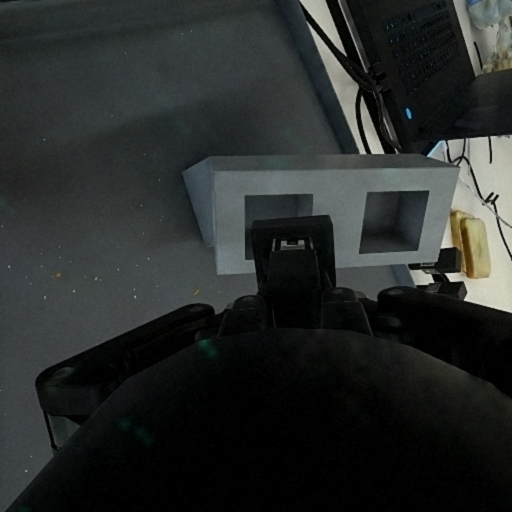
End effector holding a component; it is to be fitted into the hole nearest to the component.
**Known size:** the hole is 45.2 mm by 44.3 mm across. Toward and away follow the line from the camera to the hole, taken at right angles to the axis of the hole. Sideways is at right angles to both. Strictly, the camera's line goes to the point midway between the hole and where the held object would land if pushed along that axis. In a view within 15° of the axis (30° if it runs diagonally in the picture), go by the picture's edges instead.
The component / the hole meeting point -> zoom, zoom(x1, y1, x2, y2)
zoom(220, 150, 450, 380)
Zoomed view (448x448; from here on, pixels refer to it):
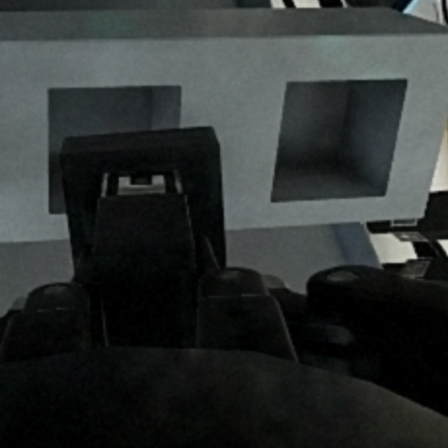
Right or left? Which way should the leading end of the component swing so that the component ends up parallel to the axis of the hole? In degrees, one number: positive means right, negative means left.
-12.2
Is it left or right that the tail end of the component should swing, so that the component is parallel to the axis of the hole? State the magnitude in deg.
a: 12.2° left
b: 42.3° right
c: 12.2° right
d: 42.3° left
c
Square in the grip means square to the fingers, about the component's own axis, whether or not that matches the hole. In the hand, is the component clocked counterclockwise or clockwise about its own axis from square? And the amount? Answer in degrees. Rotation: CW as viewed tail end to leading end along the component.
Clockwise, 1.4°
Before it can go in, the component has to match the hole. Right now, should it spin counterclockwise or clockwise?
clockwise
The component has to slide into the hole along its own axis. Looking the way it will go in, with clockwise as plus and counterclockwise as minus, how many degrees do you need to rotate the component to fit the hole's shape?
+7.3°
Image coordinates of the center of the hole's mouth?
(114, 151)
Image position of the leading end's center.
(144, 199)
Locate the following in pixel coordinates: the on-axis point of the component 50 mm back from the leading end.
(145, 294)
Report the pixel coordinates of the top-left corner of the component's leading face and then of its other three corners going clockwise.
(62, 136), (218, 124), (221, 259), (78, 266)
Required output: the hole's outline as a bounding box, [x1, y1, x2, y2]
[47, 84, 185, 214]
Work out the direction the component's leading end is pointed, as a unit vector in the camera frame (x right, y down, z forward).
[0.09, -0.43, 0.90]
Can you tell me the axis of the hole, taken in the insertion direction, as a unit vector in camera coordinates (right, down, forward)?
[-0.15, -0.42, 0.90]
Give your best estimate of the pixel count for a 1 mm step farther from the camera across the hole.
2.7
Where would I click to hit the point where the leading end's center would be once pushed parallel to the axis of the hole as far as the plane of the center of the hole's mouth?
(115, 150)
